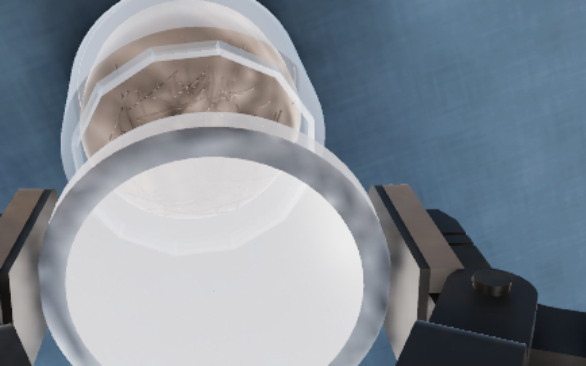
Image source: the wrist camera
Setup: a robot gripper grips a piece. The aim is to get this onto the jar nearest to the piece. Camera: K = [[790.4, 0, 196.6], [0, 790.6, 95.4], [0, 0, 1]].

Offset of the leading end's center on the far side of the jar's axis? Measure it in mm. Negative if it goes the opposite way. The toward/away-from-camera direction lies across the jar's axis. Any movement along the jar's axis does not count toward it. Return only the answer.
-0.6
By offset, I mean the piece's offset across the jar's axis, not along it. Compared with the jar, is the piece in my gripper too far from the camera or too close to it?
It's too close to the camera.
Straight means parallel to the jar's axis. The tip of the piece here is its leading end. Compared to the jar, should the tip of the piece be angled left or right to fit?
Left.
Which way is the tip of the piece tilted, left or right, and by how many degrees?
Right, 4.4 degrees
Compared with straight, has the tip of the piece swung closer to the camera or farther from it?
farther
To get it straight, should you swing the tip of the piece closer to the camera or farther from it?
closer
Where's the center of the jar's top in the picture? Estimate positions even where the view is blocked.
x=195, y=159
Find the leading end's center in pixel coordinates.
x=213, y=268
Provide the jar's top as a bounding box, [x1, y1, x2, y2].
[70, 48, 315, 256]
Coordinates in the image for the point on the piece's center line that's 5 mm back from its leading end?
x=213, y=284
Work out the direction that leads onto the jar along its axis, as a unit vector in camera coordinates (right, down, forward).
[-0.07, -0.48, 0.87]
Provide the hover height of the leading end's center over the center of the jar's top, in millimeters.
37.0 mm
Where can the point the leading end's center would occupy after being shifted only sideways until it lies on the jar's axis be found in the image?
x=210, y=271
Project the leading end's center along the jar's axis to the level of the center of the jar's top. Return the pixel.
x=198, y=157
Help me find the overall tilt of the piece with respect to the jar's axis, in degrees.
9.4°
